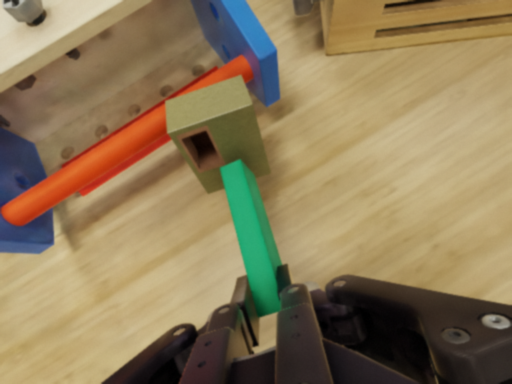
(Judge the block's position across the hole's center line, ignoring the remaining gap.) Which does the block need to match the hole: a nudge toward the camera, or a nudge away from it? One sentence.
It needs a nudge toward the camera.
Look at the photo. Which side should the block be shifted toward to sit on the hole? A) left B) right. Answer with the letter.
A
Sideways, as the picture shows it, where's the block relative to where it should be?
Too far right
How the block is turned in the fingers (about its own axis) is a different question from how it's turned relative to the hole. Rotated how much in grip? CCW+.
+9°
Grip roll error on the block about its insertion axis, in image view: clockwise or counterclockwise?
counterclockwise
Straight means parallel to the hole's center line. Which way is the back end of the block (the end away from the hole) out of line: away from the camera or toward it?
Away from the camera
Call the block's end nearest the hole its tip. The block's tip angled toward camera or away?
toward
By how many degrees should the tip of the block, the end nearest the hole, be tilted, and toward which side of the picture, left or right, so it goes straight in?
2° to the right
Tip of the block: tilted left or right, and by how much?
Left by 2°
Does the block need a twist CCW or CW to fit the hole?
It needs a 10° twist CW.
